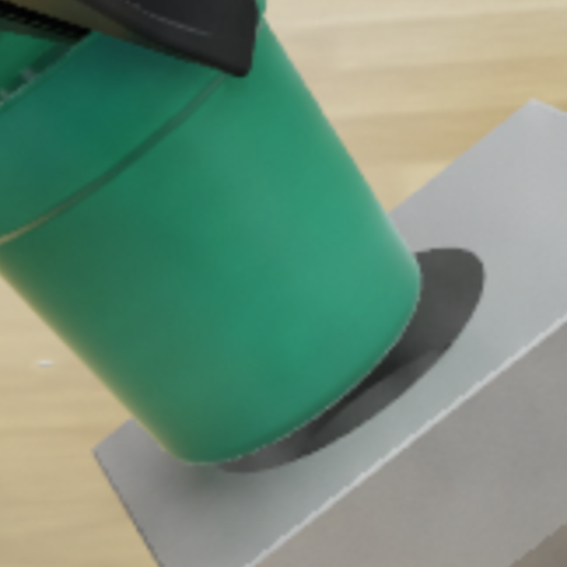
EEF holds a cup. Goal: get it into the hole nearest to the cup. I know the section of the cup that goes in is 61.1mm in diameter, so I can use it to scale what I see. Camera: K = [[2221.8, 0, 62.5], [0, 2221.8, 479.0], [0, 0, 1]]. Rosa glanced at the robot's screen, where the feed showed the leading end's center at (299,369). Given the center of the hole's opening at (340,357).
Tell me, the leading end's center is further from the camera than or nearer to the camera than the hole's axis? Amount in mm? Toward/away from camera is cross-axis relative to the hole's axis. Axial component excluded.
5.6 mm further
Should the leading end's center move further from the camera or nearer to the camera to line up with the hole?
nearer
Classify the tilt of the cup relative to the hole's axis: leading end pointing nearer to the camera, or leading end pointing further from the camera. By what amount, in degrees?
1.7° nearer
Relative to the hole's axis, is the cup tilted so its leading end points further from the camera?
no
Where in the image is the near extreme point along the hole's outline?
(382,410)
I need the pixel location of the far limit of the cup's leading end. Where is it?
(272,330)
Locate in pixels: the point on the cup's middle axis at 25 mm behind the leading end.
(221,268)
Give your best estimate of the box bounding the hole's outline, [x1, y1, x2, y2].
[204, 247, 484, 473]
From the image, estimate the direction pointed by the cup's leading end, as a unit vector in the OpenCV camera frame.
[0.61, 0.73, 0.31]
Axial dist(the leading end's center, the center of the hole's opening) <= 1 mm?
yes
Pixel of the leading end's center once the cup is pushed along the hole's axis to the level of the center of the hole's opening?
(302,372)
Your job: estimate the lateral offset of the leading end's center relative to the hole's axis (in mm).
9.2
